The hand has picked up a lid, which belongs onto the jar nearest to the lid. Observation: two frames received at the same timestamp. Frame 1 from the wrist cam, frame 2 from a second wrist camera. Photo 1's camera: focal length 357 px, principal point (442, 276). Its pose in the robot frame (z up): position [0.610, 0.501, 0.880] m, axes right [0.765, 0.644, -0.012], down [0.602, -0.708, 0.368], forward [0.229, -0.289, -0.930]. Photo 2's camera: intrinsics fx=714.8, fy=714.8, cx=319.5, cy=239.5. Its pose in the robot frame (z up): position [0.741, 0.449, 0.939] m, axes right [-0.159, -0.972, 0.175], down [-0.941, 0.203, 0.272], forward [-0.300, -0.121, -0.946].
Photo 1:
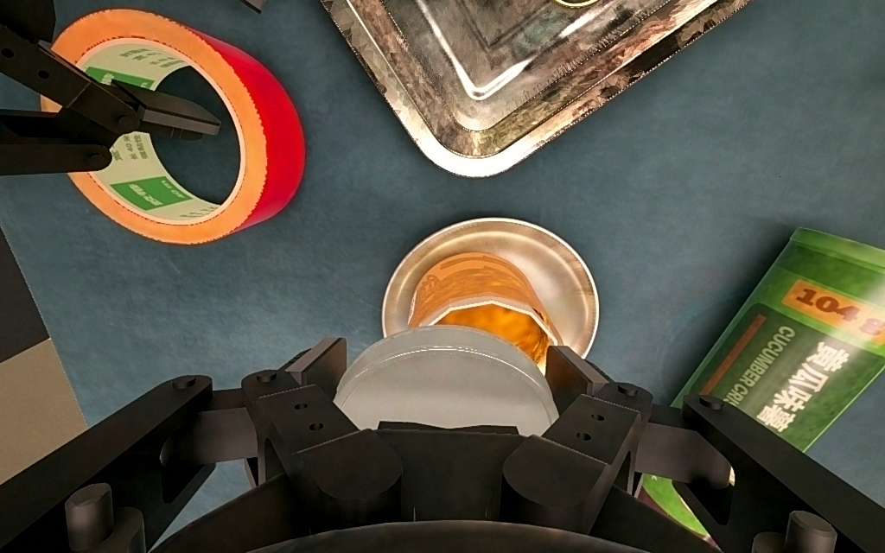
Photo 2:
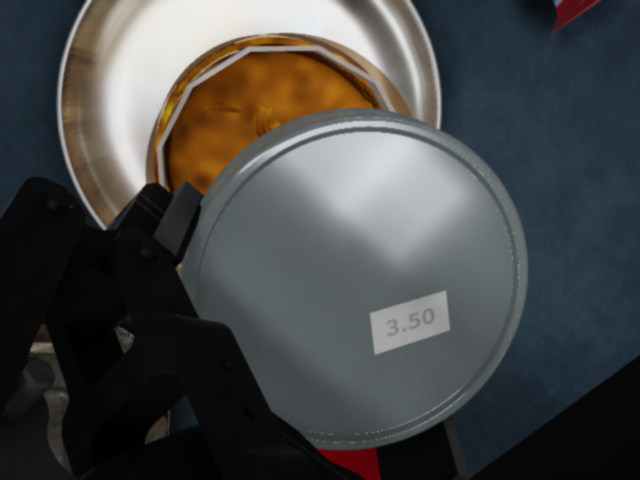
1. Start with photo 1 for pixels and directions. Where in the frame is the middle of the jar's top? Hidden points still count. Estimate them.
(483, 370)
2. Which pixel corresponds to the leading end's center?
(443, 419)
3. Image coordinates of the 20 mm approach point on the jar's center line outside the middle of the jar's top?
(487, 397)
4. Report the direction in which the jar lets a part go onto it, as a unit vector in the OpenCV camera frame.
[0.01, -0.37, 0.93]
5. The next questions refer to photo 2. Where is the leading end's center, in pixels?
(351, 276)
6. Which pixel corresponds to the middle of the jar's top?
(287, 177)
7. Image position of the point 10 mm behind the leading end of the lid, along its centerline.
(360, 289)
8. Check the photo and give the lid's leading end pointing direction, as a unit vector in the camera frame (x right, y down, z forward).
[-0.18, -0.26, 0.95]
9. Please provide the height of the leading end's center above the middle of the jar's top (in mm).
41.0 mm
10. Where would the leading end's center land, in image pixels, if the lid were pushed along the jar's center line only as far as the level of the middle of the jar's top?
(322, 234)
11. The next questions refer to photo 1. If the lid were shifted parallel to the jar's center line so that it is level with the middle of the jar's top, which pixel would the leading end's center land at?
(444, 358)
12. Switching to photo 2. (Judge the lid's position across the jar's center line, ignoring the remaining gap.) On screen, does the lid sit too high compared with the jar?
No
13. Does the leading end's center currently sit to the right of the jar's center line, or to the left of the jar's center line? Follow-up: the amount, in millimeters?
right, 10.6 mm
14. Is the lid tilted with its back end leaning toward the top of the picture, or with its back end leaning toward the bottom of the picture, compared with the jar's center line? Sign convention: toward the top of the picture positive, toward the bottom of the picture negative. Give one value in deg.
+1
